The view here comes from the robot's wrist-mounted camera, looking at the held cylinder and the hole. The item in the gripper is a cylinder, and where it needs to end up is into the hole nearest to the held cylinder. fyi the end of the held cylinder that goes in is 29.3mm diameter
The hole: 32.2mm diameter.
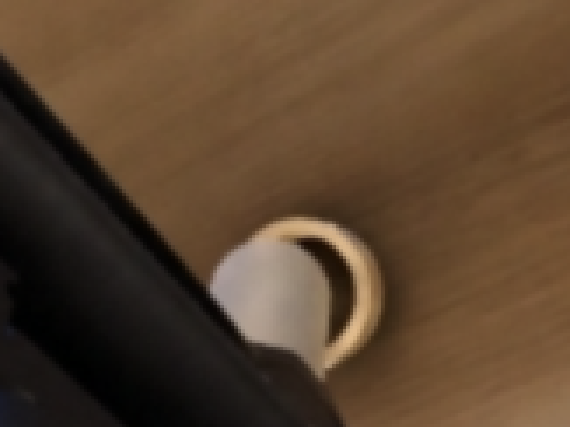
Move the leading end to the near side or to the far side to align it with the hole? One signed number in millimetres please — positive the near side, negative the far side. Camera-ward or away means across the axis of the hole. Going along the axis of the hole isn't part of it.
-0.1
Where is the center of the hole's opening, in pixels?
[296, 294]
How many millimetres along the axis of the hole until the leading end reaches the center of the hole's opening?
Hard to tell at this size: about 18 to 46 mm. A closer look would settle it.
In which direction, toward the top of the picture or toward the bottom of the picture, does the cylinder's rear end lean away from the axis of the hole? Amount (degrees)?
Down, 22 degrees
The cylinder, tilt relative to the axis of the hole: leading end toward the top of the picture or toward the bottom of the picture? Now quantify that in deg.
Up, 22 degrees
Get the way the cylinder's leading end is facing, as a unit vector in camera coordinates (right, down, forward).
[0.07, -0.47, 0.88]
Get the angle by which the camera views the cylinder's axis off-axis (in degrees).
22 degrees
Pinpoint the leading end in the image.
[271, 294]
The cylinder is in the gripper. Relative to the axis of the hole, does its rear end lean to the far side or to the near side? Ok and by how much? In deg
Near side, 15 degrees
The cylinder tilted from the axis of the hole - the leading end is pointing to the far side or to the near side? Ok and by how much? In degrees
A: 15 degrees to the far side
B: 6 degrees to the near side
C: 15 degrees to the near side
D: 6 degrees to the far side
A
